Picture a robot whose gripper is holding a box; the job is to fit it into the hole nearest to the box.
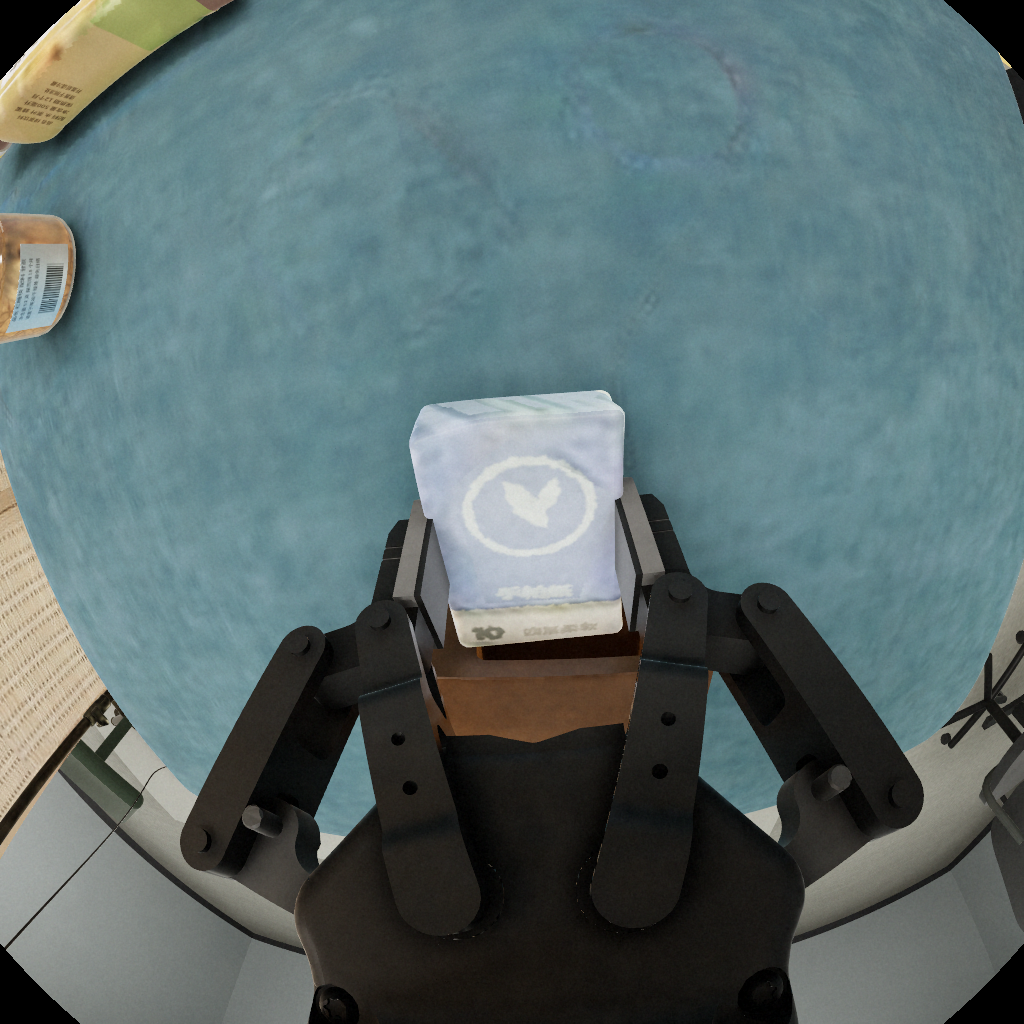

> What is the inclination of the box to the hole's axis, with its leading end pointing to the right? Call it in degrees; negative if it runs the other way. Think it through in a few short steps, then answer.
Leading end at (538, 621)
50 mm back along its center line: (522, 492)
If it were straight, that would be at (531, 480)
The difference has a component of 8.0 px to the left
At about 3.53 px/mm, that's 8.0 / 3.53 = 2.3 mm
Its tail end leans asin(2.3 / 50) = 3° that way, so its leading end points to the right
Final answer: 3
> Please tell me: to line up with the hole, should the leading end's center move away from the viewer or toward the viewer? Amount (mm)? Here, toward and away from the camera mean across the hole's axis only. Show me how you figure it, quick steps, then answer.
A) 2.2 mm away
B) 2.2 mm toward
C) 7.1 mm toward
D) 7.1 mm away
Leading end at (538, 621), hole at (562, 634)
Gap along the axis ≈ 3.9 mm
Pushed straight in, it lands at (538, 630)
Its miss has a component of 3.9 px away from the viewer
Scale that way ≈ 1.77 px/mm
Offset = 3.9 / 1.77 = 2.2 mm
Final answer: B
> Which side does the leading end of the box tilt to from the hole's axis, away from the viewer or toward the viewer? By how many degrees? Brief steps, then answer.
Leading end at (538, 621)
50 mm back along its center line: (522, 492)
If it were straight, that would be at (531, 480)
The difference has a component of 9.1 px toward the viewer
At about 1.17 px/mm, that's 9.1 / 1.17 = 7.8 mm
Its tail end leans asin(7.8 / 50) = 9° that way, so its leading end points away from the viewer
Final answer: away, 9°
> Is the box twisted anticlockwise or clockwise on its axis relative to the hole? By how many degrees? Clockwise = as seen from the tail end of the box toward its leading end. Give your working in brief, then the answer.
Across its leading end, its midline runs from (460, 627) to (616, 613)
Matched to the hole, that would run from (460, 625) to (616, 615)
So it's rolled about 2° anticlockwise
Final answer: anticlockwise, 2°
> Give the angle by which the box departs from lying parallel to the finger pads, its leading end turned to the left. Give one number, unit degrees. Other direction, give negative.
0
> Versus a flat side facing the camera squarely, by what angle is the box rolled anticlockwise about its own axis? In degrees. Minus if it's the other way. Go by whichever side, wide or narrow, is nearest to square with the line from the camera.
-2
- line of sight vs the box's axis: 45°
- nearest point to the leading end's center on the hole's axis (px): (561, 624)
